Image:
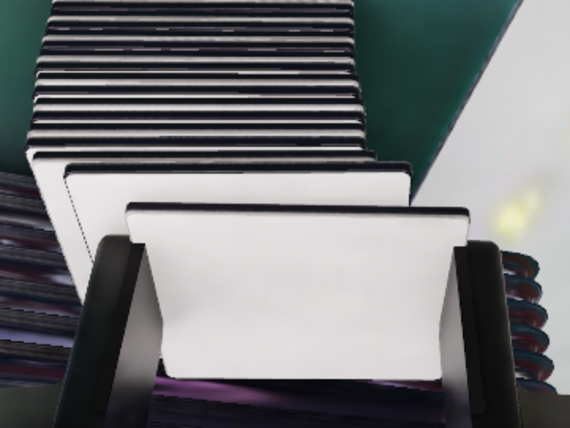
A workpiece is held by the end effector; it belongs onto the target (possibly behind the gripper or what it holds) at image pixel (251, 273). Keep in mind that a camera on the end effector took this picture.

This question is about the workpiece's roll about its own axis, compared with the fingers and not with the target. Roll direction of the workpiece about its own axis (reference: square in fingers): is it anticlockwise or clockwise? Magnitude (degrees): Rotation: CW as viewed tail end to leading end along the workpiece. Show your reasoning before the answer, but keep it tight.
Across its leading end, its midline runs from (149, 293) to (454, 297)
Square in the fingers, that would run from (149, 292) to (454, 298)
So it's rolled about 1° anticlockwise
Answer: 1° anticlockwise
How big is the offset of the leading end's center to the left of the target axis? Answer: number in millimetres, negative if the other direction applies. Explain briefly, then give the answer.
Leading end at (302, 295), target at (251, 273)
Gap along the axis ≈ 1.5 mm
Pushed straight on, it lands at (303, 287)
Its miss has a component of 51.9 px to the right
Scale that way ≈ 6.44 px/mm
Offset = 51.9 / 6.44 = 8.1 mm
Answer: -8.1
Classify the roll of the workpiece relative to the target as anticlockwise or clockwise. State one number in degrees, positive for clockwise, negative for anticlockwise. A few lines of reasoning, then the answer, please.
Across its leading end, its midline runs from (149, 293) to (454, 297)
Matched to the target, that would run from (149, 295) to (454, 295)
So it's rolled about 1° clockwise
Answer: 1
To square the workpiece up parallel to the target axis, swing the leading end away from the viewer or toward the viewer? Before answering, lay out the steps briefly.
Leading end at (302, 295)
10 mm back along its center line: (300, 349)
If it were straight, that would be at (301, 348)
The difference has a component of 1.0 px away from the viewer
At about 3.61 px/mm, that's 1.0 / 3.61 = 0.3 mm
Its tail end leans asin(0.3 / 10) = 2° that way, so its leading end points toward the viewer
Answer: away
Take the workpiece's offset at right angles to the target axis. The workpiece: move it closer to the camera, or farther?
Closer
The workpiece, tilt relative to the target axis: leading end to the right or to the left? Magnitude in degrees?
1° right
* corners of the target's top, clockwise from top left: (58, 172), (414, 170), (401, 351), (121, 354)
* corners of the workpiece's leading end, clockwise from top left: (124, 199), (470, 205), (441, 369), (168, 367)
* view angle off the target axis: 53°
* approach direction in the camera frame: [-0.03, -0.80, 0.60]
